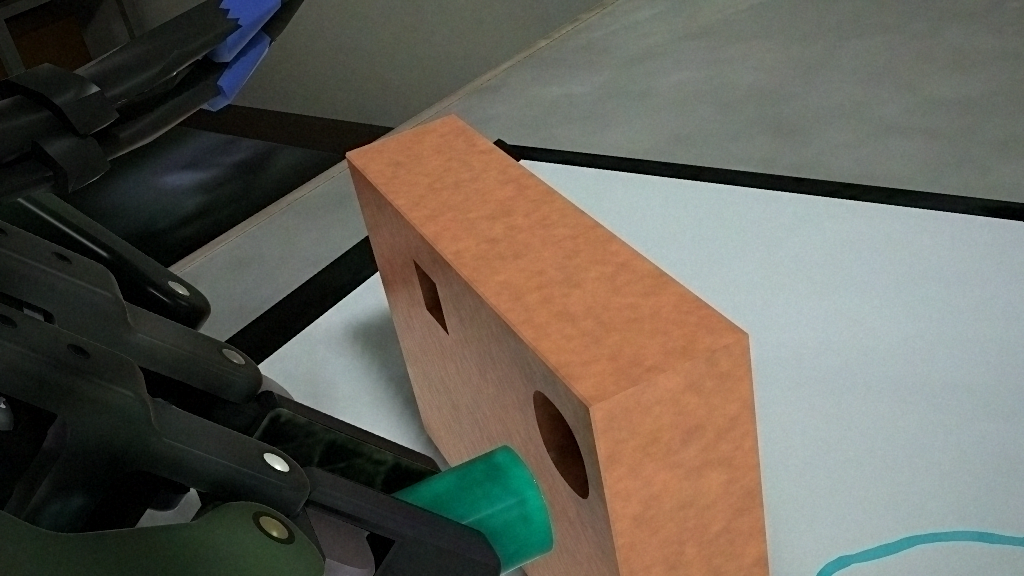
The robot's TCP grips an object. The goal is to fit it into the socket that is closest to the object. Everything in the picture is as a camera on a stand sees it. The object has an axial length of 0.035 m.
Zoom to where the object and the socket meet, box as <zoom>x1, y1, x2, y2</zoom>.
<zoom>370, 306, 640, 576</zoom>
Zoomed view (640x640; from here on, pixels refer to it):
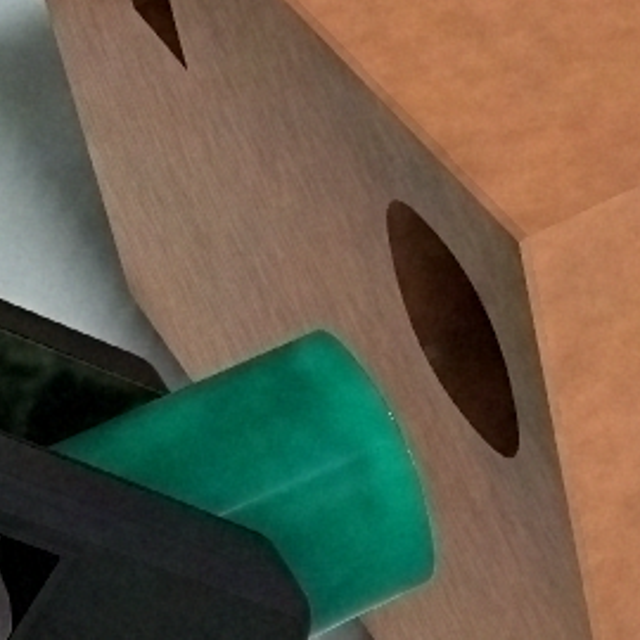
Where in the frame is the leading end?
(376, 452)
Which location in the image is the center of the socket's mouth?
(451, 328)
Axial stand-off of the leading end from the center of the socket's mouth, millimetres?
8.7 mm
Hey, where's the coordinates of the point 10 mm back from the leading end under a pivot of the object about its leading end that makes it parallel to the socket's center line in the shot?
(251, 512)
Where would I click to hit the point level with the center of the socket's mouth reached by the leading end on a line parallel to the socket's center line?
(481, 402)
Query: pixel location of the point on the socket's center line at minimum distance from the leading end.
(345, 377)
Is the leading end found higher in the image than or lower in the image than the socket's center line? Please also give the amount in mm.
5.8 mm lower
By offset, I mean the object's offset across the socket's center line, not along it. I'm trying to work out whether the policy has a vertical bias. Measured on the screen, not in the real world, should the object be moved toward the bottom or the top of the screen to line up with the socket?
Top
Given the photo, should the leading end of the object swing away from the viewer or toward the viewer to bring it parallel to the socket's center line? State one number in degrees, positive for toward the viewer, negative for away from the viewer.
+1
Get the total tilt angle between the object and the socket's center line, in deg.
1
